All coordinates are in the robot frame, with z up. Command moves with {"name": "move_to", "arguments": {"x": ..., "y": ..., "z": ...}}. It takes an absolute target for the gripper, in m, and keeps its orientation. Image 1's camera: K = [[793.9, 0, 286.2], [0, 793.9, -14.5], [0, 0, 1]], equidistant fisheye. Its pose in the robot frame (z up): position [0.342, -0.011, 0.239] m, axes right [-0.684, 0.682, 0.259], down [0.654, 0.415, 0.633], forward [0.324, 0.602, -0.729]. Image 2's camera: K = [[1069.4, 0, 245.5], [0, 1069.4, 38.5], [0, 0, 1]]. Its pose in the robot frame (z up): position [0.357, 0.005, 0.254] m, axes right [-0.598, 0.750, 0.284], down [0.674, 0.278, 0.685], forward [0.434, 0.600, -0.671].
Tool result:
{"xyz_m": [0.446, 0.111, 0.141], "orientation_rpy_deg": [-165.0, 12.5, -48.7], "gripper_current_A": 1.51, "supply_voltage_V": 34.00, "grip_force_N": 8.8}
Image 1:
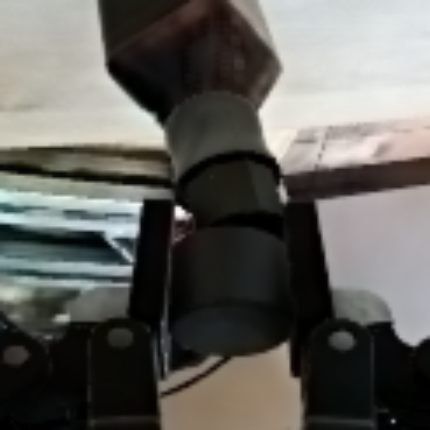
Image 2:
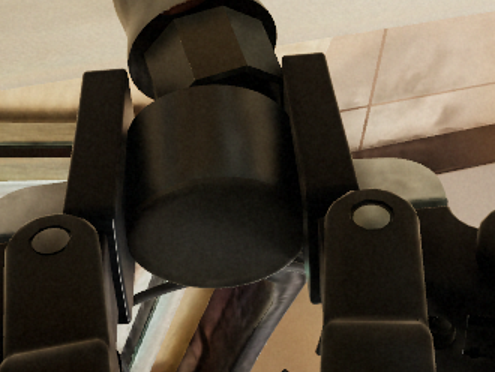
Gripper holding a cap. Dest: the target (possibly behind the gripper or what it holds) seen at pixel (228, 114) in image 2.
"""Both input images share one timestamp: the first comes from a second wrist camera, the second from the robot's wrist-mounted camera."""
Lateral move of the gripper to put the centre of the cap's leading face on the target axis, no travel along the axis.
{"name": "move_to", "arguments": {"x": 0.445, "y": 0.116, "z": 0.141}}
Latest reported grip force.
8.8 N
